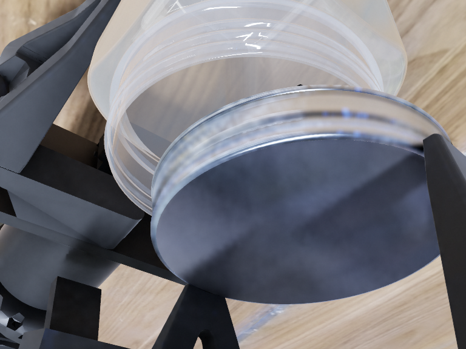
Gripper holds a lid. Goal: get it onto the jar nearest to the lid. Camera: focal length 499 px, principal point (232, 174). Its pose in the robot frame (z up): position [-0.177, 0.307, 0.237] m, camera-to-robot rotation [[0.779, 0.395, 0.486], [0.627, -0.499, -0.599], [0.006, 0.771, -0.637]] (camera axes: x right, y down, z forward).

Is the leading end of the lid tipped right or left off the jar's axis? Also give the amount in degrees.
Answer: 1° left

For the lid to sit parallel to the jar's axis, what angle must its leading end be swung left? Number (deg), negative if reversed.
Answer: -1

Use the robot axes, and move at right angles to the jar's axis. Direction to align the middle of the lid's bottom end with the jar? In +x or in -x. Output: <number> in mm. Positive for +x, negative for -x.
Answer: -18

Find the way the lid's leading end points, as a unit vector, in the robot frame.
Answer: [-0.03, 0.00, -1.00]

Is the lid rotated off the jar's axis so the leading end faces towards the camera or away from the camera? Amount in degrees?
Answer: 1° towards

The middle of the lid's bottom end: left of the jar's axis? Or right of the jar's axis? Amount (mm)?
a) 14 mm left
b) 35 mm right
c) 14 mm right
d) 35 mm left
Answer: c

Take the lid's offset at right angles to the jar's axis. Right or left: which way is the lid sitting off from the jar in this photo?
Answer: right

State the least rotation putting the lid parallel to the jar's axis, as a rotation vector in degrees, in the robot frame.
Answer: [0, -2, 0]

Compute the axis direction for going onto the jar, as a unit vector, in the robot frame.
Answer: [0.00, 0.00, -1.00]

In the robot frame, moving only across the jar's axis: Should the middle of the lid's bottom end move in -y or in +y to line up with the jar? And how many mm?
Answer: 3 mm -y

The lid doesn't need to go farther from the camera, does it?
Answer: No, it doesn't.

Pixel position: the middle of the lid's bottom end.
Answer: (300, 196)

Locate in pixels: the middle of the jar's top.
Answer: (247, 166)

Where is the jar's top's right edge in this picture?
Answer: (390, 155)

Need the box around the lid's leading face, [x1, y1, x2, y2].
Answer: [151, 83, 453, 266]

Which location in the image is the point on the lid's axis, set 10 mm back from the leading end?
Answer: (304, 224)

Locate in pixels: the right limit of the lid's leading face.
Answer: (451, 182)

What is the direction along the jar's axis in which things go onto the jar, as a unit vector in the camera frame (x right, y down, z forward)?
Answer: [-0.01, -0.77, 0.64]

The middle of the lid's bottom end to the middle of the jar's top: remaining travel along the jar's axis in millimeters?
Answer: 4 mm

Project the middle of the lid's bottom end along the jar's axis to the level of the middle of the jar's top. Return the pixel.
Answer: (299, 186)
